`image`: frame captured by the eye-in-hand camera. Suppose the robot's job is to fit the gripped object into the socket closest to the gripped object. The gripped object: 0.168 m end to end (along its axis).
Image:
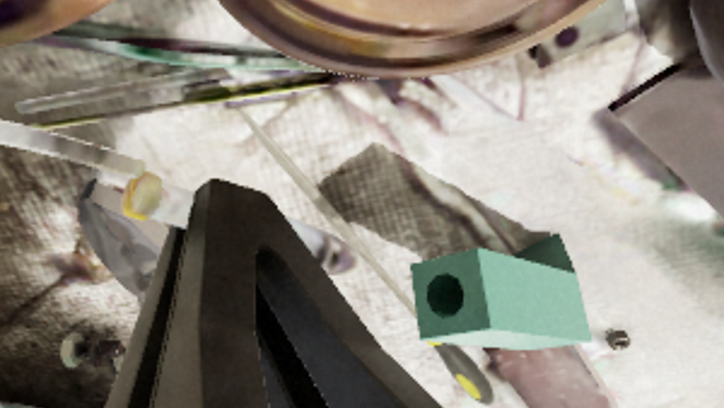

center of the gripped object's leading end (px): x=355, y=263
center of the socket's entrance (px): x=444, y=295
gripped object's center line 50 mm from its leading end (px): x=155, y=202
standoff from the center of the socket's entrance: 34.8 mm
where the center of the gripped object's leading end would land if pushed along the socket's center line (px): x=446, y=281
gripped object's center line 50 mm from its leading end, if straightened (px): x=164, y=225
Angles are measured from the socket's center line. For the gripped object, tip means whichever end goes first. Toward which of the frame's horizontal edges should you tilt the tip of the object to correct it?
Toward the top edge
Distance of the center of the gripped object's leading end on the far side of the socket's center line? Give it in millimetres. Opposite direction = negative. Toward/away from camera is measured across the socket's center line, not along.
0.2
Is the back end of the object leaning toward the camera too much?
No
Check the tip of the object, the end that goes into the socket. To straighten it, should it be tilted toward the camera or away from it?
Away from it
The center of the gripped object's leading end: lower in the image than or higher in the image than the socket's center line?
higher
